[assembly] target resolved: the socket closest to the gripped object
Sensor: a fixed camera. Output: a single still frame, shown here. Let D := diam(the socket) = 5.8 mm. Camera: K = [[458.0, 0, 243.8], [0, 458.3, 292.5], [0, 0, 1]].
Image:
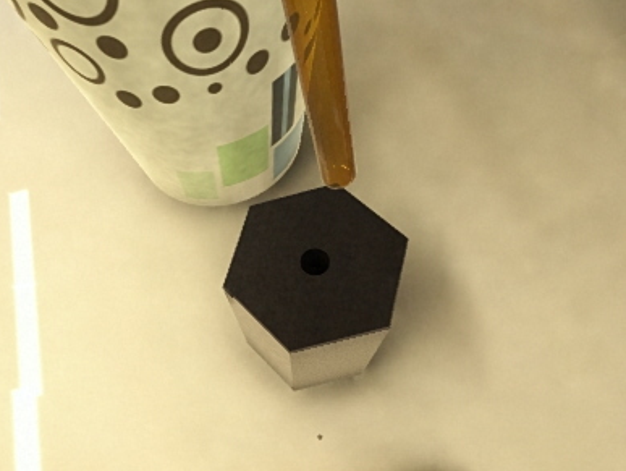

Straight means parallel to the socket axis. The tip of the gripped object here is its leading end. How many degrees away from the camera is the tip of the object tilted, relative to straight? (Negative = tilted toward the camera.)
-4.8°
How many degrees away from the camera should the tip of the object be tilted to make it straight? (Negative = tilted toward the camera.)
4.8°
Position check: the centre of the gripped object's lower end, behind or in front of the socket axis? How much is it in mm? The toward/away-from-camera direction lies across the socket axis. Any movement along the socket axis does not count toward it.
1 mm in front
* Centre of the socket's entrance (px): (314, 261)
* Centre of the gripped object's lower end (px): (339, 177)
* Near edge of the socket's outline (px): (313, 275)
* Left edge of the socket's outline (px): (299, 260)
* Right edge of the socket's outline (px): (330, 263)
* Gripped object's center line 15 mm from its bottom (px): (323, 86)
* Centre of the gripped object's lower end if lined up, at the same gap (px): (320, 173)
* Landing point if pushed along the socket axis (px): (328, 265)
